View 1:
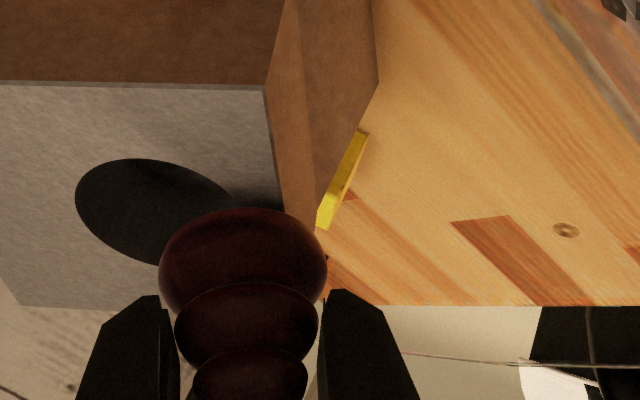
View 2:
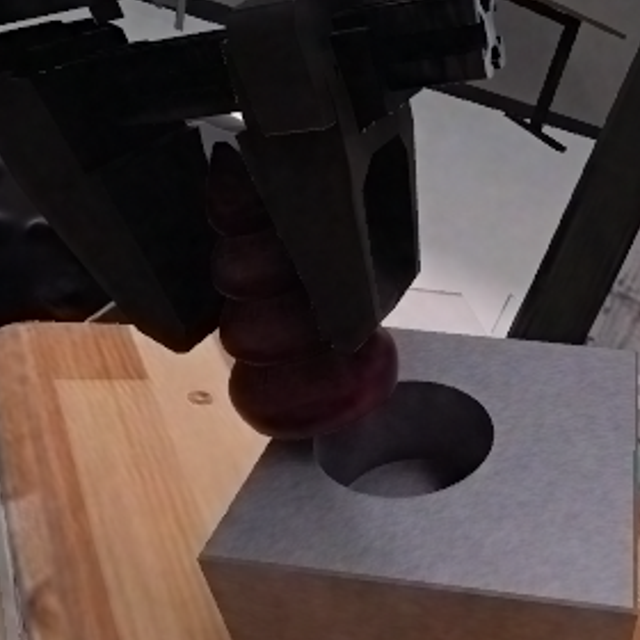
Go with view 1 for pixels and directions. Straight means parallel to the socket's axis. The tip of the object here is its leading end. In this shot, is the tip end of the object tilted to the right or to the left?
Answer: It's tilted to the left.
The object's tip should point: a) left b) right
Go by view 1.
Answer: b
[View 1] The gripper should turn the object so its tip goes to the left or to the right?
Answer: So the tip goes to the right.
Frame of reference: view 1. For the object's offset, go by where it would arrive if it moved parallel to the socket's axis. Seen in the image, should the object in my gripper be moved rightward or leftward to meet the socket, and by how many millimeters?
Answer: Leftward, 18 mm
